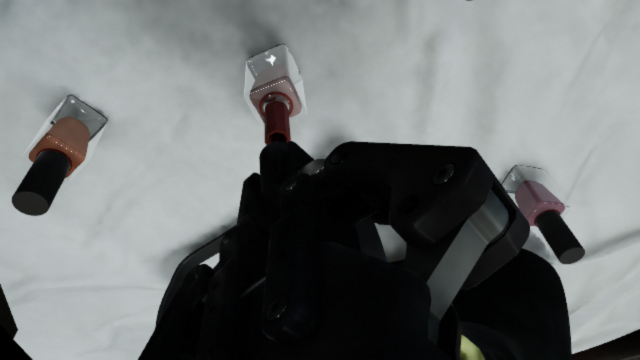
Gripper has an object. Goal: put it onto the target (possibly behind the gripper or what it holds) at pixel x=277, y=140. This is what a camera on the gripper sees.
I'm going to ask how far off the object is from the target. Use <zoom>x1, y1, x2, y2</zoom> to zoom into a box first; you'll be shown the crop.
<zoom>230, 90, 330, 190</zoom>
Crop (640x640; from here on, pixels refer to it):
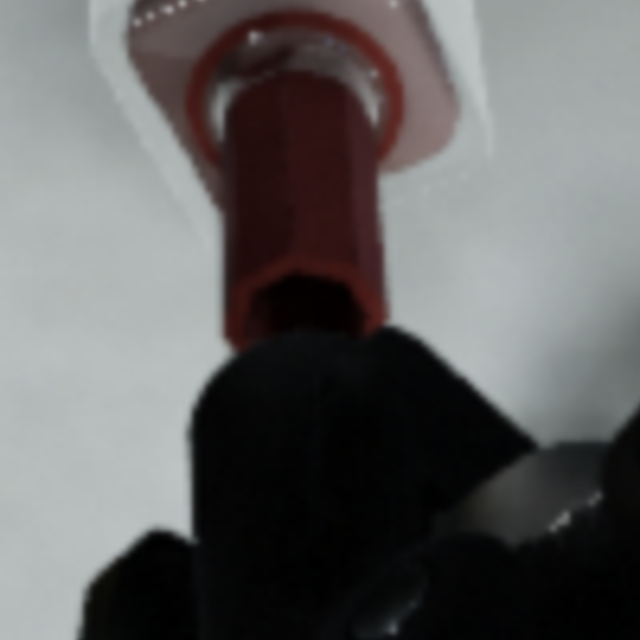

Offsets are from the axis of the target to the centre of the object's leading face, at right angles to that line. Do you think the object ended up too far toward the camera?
Yes

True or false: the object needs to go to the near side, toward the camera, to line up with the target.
False

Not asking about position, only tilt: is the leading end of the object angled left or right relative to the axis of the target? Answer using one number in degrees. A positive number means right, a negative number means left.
-2.3

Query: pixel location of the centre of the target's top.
(305, 324)

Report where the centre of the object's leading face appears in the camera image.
(307, 435)

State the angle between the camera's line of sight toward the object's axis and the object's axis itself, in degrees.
28.9°

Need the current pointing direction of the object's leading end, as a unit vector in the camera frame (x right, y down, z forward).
[-0.14, -0.52, 0.84]

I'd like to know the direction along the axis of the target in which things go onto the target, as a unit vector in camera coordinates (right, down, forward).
[-0.10, -0.64, 0.76]

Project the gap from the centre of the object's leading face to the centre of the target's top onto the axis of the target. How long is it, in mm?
17.6 mm

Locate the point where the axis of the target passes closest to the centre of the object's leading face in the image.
(312, 465)

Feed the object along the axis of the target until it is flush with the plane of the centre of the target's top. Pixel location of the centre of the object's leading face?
(301, 295)
